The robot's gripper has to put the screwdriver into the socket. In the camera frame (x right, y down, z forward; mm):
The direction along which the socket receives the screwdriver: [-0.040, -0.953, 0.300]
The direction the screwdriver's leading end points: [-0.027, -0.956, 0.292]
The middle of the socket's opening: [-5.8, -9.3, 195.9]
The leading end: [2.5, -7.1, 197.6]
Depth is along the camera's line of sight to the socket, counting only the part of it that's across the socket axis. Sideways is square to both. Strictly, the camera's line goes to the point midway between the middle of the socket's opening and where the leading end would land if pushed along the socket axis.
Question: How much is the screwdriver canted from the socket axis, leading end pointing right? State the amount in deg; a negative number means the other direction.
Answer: 0.7
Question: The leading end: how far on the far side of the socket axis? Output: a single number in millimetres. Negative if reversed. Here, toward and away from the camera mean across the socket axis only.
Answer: 2.3
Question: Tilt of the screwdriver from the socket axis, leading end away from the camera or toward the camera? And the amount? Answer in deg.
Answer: toward, 0.5°
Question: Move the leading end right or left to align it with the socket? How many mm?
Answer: left, 8.3 mm
